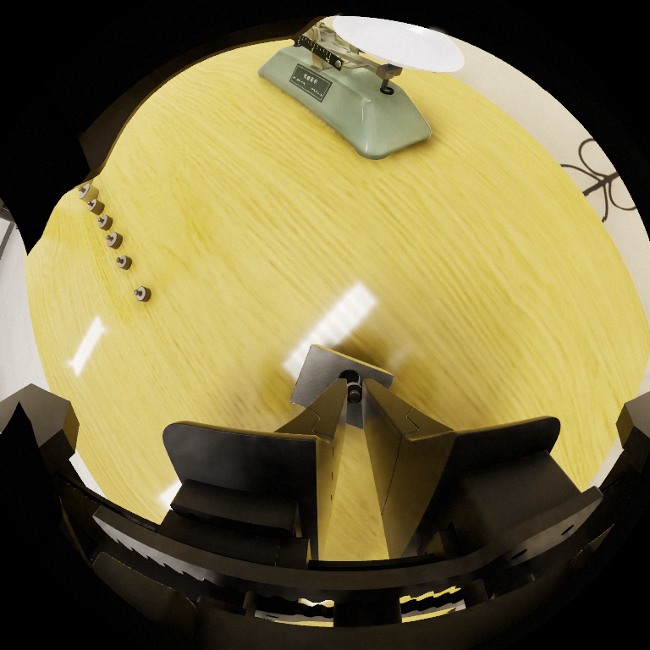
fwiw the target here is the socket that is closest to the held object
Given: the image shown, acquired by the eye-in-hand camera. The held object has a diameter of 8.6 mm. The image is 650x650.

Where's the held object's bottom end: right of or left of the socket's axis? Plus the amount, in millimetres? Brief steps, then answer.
Leading end at (352, 391), socket at (349, 380)
Gap along the axis ≈ 1.1 mm
Pushed straight in, it lands at (352, 390)
Its miss has a component of 3.7 px right
Scale that way ≈ 2.14 px/mm
Offset = 3.7 / 2.14 = 1.7 mm
=> right, 1.7 mm
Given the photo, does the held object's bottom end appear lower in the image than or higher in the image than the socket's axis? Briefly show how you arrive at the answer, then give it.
Leading end at (352, 391), socket at (349, 380)
Gap along the axis ≈ 1.1 mm
Pushed straight in, it lands at (352, 390)
Its miss has a component of 10.5 px down in the image
Scale that way ≈ 2.1 px/mm
Offset = 10.5 / 2.1 = 5.0 mm
=> lower
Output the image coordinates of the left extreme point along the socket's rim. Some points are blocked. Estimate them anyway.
(338, 380)
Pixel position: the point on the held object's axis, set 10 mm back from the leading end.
(354, 395)
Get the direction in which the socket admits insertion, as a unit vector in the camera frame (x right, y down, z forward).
[0.06, 0.08, 1.00]
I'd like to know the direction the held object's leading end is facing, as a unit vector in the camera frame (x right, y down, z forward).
[0.04, 0.06, 1.00]
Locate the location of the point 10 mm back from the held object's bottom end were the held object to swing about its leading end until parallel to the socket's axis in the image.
(353, 395)
